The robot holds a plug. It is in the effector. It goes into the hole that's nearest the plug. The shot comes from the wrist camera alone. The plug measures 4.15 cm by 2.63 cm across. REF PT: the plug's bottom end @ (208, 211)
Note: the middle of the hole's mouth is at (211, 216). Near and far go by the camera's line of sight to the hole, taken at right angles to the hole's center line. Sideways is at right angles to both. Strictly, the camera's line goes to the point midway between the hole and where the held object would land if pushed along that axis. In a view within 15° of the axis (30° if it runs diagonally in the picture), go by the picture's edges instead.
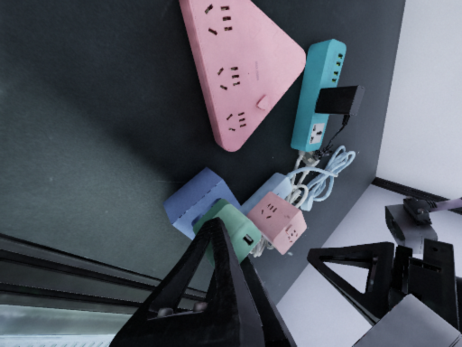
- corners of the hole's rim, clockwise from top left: (189, 223), (219, 195), (230, 209), (203, 235)
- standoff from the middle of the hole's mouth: 0.014 m
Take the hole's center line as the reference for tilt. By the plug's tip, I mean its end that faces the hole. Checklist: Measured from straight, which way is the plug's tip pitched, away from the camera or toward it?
The tip is pitched 7° away from the camera.
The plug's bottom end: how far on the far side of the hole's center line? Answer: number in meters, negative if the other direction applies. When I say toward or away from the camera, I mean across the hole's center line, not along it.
-0.023
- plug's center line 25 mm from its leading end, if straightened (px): (219, 226)
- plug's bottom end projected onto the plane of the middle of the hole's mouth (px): (202, 204)
